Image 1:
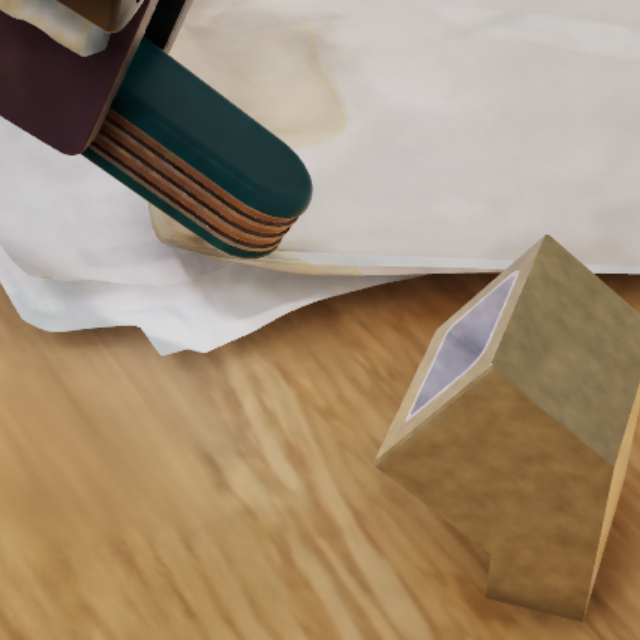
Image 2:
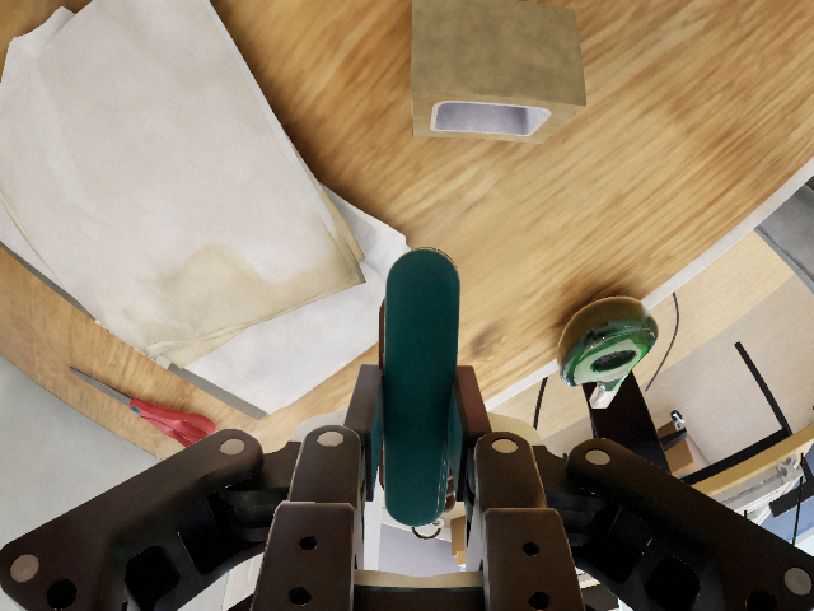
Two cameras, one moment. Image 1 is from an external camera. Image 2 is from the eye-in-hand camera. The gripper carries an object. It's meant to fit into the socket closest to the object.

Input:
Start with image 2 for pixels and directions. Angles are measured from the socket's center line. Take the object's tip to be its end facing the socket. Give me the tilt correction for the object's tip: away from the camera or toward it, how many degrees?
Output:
Away from the camera, 4.2°
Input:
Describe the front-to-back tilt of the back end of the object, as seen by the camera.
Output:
Leaning away from the camera
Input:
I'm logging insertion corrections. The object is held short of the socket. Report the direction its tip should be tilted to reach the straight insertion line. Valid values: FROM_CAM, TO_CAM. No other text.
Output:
FROM_CAM
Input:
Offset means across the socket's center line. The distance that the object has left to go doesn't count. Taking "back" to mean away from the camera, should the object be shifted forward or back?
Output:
forward
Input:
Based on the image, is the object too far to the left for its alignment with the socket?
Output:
Yes
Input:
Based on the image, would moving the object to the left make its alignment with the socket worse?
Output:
Yes
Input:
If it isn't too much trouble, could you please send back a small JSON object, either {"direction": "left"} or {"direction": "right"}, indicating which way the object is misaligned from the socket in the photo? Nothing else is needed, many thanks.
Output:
{"direction": "left"}
